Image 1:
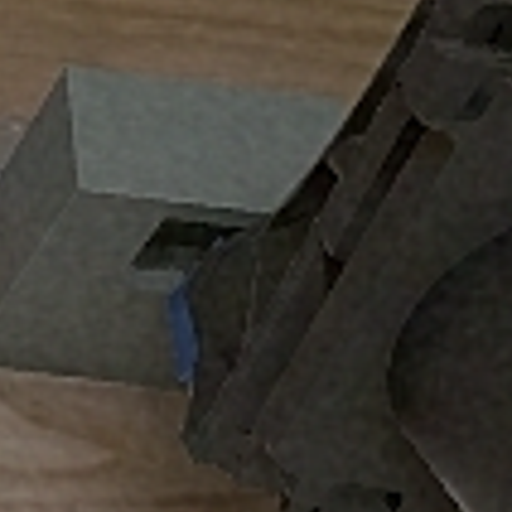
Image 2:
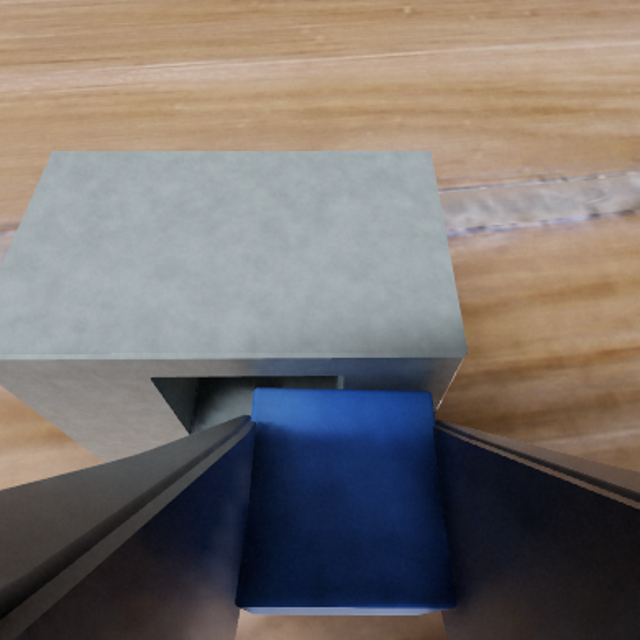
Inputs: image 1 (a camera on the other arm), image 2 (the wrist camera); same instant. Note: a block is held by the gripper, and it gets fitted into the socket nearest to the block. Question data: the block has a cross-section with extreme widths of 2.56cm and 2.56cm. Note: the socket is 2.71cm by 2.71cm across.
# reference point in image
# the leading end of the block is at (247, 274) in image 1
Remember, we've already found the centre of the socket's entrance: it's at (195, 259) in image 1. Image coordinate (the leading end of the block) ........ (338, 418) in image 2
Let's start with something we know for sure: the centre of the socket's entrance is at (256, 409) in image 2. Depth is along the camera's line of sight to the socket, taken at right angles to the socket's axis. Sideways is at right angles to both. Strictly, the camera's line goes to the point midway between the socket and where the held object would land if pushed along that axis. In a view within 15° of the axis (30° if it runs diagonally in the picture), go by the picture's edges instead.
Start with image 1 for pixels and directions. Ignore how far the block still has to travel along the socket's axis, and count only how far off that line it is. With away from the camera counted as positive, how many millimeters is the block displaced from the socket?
8.3 mm
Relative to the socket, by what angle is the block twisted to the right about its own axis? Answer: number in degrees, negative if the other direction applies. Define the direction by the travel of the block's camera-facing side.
+2
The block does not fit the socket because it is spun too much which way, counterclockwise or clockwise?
clockwise
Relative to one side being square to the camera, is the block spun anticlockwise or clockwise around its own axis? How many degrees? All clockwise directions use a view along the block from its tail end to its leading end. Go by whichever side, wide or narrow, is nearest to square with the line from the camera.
33° clockwise
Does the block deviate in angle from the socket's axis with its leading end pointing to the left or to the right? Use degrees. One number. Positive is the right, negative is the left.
0
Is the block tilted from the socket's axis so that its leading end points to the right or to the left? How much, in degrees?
0°
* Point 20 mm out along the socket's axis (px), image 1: (205, 327)
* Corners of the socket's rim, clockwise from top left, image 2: (148, 376), (344, 375), (339, 434), (189, 435)
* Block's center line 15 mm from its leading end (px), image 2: (339, 521)
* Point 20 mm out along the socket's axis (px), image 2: (246, 554)
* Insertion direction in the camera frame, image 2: [-0.01, -0.80, 0.60]
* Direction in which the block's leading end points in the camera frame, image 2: [0.00, -0.79, 0.61]
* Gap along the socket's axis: 0.9 mm
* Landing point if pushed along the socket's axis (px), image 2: (338, 412)
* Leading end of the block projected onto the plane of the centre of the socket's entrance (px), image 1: (246, 271)
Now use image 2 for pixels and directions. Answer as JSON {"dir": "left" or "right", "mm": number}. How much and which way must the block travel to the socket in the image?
{"dir": "left", "mm": 13.1}
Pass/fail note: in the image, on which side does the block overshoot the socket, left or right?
Right
